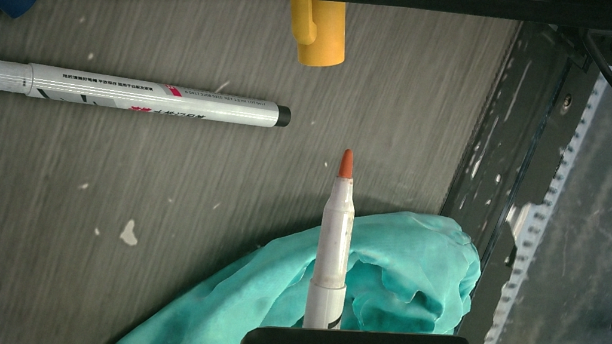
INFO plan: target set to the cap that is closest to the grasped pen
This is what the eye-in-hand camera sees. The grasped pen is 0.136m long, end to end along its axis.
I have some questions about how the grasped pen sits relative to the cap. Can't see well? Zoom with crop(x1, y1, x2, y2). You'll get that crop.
crop(220, 0, 530, 310)
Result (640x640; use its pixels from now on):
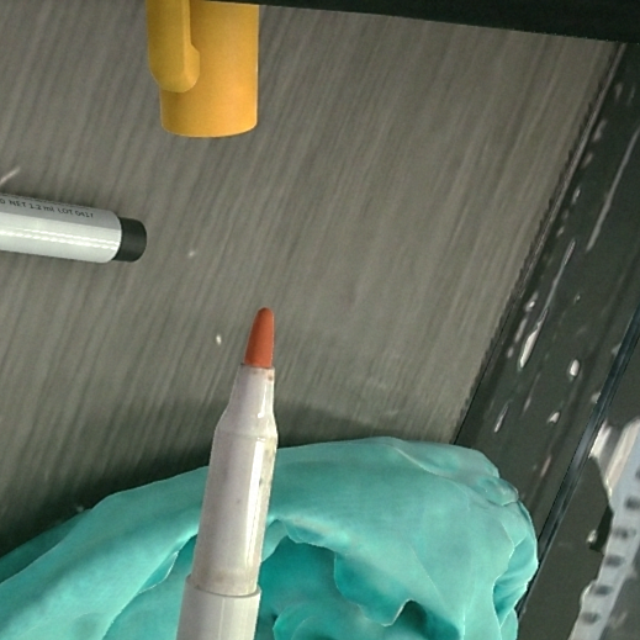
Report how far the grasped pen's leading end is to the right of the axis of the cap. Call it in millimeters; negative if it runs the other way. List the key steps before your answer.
Leading end at (266, 307), cap at (209, 125)
Gap along the axis ≈ 24.6 mm
Pushed straight in, it lands at (266, 113)
Its miss has a component of 57.9 px right
Scale that way ≈ 8.71 px/mm
Offset = 57.9 / 8.71 = 6.6 mm
So: 6.6
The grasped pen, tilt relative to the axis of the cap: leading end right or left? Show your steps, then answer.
Leading end at (266, 307)
30 mm back along its center line: (230, 536)
If it were straight, that would be at (265, 510)
The difference has a component of 35.3 px left
At about 7.54 px/mm, that's 35.3 / 7.54 = 4.7 mm
Its back end leans asin(4.7 / 30) = 9° that way, so its leading end points right
So: right
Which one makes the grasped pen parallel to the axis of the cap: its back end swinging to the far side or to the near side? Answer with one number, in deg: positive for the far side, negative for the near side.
18
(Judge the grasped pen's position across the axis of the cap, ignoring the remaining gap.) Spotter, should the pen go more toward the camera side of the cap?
Yes
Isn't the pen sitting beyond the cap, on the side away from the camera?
Yes
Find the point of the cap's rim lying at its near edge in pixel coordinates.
(208, 135)
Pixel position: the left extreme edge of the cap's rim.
(168, 125)
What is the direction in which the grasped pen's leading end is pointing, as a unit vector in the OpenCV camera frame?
[0.14, -0.98, -0.14]
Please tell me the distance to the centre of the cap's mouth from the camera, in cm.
13.6 cm
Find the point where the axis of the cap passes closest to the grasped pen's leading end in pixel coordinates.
(212, 324)
